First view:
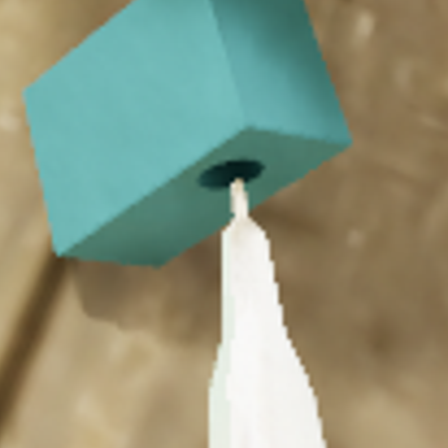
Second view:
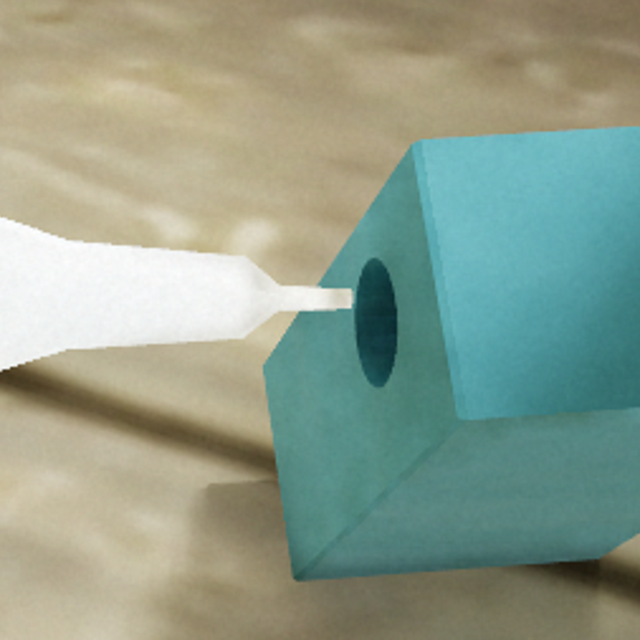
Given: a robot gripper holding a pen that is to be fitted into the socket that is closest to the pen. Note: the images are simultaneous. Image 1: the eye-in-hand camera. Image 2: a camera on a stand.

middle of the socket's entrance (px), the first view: [230, 174]
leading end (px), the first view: [237, 182]
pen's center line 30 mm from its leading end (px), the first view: [262, 406]
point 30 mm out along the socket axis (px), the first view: [292, 389]
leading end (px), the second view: [350, 299]
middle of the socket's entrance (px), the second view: [375, 323]
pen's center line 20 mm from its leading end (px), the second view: [78, 295]
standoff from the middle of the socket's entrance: 2 mm
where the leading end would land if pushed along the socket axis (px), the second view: [380, 297]
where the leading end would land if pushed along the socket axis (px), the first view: [233, 167]
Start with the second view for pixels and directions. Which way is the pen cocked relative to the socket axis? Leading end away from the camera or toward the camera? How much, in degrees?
toward, 8°
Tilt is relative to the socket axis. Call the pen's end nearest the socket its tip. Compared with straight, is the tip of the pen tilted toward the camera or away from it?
The tip is tilted 8° toward the camera.
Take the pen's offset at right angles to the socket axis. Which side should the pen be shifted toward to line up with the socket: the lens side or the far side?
the far side
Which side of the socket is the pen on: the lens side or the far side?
the lens side
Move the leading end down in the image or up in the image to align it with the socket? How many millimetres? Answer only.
down, 2 mm
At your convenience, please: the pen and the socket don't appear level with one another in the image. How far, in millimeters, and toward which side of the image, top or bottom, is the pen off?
Toward the top, 2 mm
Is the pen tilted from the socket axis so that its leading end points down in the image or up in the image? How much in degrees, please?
down, 5°
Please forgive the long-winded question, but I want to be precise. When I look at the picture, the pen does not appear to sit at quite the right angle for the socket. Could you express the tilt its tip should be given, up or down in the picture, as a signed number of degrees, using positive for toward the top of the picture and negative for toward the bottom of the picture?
+5°
